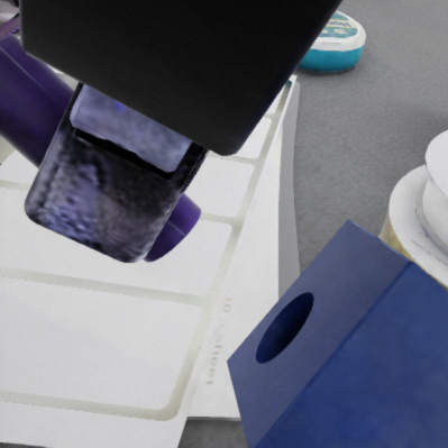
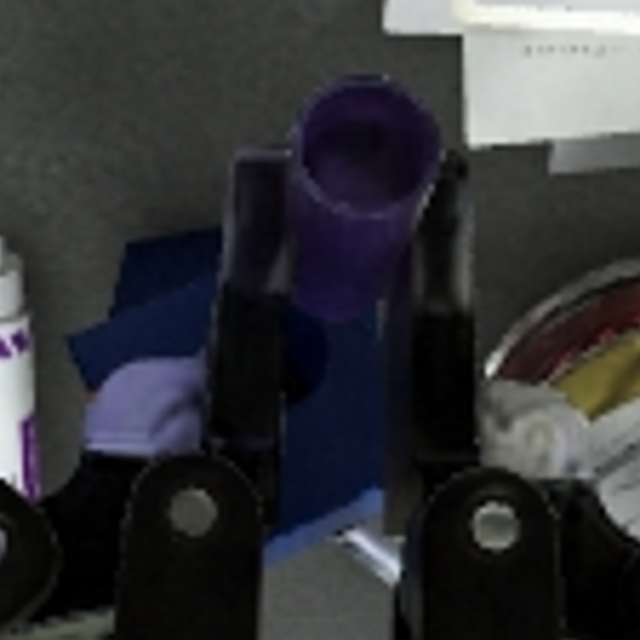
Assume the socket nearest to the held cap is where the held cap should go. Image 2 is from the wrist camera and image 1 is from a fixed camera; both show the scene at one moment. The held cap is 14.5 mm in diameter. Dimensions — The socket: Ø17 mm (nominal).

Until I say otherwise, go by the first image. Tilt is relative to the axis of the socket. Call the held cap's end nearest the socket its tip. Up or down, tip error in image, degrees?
Down 4°
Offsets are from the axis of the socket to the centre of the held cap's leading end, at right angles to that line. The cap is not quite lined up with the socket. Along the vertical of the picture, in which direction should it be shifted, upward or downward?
Downward
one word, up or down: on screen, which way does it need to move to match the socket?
down
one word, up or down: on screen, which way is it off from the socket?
up
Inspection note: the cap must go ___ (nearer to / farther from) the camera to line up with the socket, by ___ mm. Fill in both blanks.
Nearer to, 7 mm
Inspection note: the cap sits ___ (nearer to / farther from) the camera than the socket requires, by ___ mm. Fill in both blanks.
Farther from, 7 mm
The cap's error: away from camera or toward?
Away from the camera.
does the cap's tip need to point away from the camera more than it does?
no
